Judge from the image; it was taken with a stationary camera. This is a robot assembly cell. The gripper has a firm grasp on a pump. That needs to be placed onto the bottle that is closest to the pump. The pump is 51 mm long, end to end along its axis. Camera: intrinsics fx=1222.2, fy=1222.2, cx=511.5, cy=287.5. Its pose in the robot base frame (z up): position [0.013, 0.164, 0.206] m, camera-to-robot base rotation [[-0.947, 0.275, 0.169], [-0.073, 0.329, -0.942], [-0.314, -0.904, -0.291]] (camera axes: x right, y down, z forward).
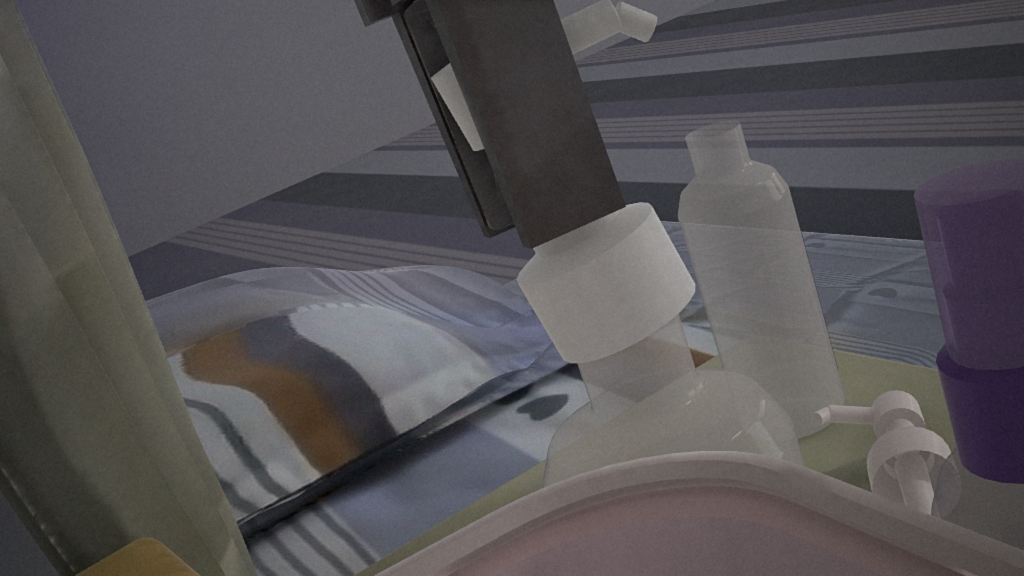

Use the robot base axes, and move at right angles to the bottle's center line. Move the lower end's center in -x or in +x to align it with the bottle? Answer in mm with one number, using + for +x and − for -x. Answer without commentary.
1.6
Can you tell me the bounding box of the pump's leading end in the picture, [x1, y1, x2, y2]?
[561, 282, 697, 364]
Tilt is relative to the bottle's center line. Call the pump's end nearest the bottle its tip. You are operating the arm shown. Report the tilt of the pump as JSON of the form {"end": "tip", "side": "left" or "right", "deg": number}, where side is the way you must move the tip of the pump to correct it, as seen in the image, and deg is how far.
{"end": "tip", "side": "left", "deg": 9.5}
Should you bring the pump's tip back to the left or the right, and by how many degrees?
The left, 9.5°
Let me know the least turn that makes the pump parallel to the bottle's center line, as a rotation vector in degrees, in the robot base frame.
[-1, -10, 0]
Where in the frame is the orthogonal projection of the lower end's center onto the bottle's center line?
(619, 312)
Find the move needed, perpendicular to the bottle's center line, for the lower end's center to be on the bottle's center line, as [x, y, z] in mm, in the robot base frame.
[1.6, -5.8, 0.0]
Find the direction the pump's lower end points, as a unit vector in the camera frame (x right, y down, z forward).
[0.47, 0.85, 0.24]
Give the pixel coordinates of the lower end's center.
(628, 322)
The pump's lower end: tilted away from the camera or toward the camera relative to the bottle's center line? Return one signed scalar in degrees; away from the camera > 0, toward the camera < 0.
-2.2
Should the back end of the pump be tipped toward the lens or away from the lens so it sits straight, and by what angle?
Toward the lens, 2.2°
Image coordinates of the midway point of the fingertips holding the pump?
(548, 216)
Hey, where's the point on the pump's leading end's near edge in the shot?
(636, 346)
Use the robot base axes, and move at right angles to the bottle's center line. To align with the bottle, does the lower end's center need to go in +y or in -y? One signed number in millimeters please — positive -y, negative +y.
5.8
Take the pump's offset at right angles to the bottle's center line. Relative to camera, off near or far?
Near
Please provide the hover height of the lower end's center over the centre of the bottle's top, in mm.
15.4 mm
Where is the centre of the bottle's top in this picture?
(644, 392)
